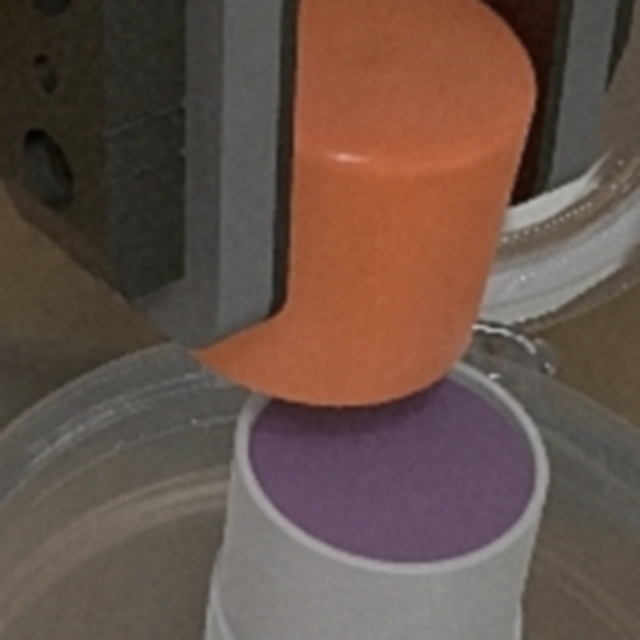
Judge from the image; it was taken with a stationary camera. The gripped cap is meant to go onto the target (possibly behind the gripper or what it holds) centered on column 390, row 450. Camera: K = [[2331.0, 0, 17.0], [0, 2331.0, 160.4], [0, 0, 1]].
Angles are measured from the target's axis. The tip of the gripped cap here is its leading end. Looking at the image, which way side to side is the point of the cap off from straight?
Left

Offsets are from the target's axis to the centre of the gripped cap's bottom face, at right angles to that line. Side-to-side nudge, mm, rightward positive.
8.2 mm

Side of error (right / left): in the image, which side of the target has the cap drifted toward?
Left

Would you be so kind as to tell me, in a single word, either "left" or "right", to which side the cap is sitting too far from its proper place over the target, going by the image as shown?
left

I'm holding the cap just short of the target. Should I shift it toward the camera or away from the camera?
I should shift it toward the camera.
